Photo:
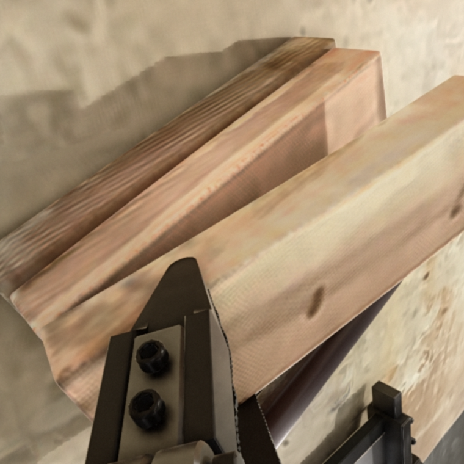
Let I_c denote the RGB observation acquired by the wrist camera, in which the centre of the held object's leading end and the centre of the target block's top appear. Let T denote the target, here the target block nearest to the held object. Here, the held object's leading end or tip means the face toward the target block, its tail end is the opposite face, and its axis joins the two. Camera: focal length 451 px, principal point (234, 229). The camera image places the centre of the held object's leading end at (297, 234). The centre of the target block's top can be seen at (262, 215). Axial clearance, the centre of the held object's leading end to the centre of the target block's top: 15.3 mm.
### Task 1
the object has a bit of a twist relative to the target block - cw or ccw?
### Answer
cw
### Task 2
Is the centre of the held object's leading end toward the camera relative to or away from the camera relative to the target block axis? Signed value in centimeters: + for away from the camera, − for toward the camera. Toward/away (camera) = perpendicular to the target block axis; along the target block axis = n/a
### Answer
0.22
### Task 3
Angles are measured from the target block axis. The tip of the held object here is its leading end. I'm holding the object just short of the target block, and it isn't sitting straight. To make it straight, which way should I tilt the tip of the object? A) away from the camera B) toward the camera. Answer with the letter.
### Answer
B
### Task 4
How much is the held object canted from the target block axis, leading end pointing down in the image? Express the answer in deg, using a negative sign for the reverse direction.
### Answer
-5
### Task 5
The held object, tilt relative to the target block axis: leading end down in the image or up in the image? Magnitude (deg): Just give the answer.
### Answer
up, 5°
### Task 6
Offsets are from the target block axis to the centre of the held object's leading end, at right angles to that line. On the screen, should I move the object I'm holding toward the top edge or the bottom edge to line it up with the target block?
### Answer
top
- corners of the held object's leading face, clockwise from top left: (37, 327), (454, 71), (456, 177), (114, 424)
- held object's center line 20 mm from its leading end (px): (339, 258)
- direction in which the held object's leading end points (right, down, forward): [-0.51, -0.36, 0.78]
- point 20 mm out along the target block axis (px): (306, 234)
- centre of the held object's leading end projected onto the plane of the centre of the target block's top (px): (264, 219)
